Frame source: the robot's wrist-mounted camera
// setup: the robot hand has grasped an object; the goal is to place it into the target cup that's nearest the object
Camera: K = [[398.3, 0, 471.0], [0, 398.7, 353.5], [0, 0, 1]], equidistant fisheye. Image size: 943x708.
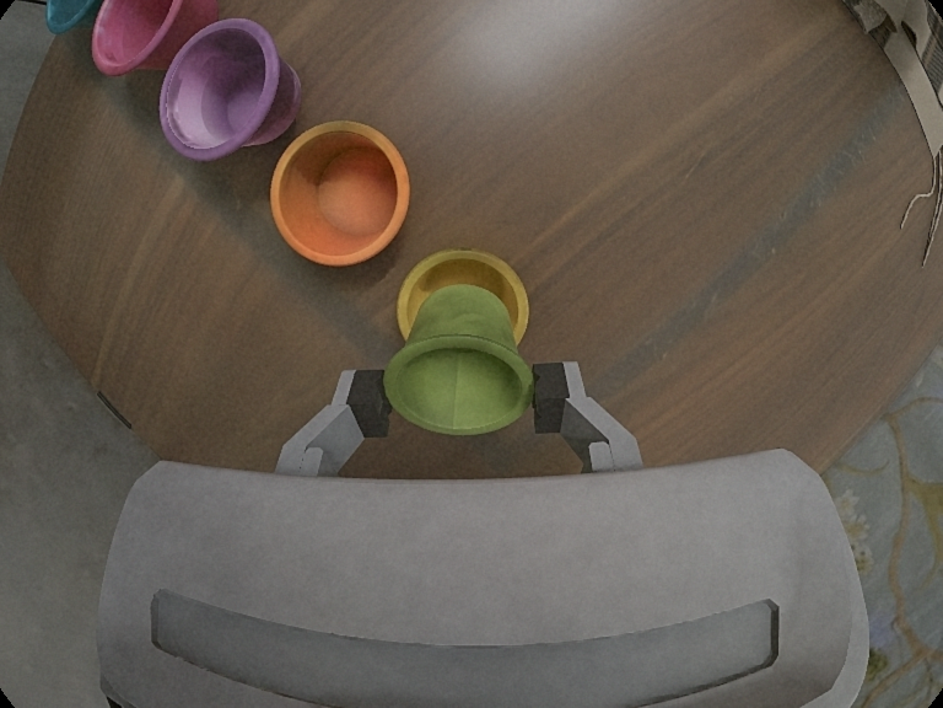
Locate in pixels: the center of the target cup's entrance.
(462, 314)

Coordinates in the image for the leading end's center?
(463, 321)

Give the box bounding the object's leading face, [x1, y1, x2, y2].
[417, 283, 509, 354]

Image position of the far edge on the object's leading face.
(460, 354)

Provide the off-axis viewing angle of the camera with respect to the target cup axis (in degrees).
19.3

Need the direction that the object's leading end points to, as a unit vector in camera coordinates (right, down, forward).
[0.02, -0.70, 0.72]

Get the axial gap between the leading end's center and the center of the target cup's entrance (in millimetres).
8.5

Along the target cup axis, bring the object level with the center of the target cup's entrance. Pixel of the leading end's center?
(463, 314)

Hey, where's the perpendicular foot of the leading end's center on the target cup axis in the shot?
(461, 321)

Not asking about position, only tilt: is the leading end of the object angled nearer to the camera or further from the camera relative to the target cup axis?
nearer

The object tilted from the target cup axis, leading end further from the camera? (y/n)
no

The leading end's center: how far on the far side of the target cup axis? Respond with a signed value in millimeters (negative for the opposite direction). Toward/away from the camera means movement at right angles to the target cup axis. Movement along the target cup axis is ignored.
-0.4

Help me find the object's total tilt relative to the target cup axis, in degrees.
19.5
